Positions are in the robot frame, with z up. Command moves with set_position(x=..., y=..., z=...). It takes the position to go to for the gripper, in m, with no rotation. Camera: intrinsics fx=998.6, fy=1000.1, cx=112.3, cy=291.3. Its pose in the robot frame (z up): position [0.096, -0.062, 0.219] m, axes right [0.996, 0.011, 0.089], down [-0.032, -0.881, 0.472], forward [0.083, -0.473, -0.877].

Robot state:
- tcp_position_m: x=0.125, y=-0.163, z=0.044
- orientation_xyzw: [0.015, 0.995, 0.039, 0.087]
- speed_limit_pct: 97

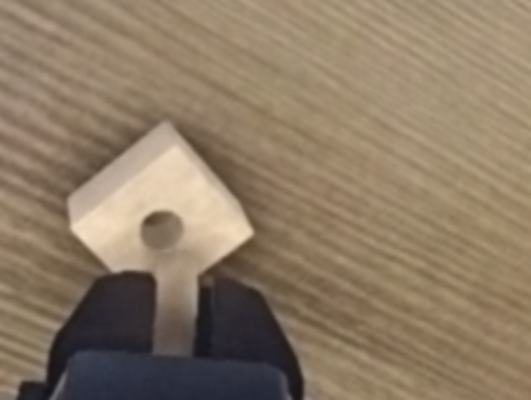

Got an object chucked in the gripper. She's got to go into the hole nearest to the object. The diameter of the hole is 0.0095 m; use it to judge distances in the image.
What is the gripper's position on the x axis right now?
0.125 m
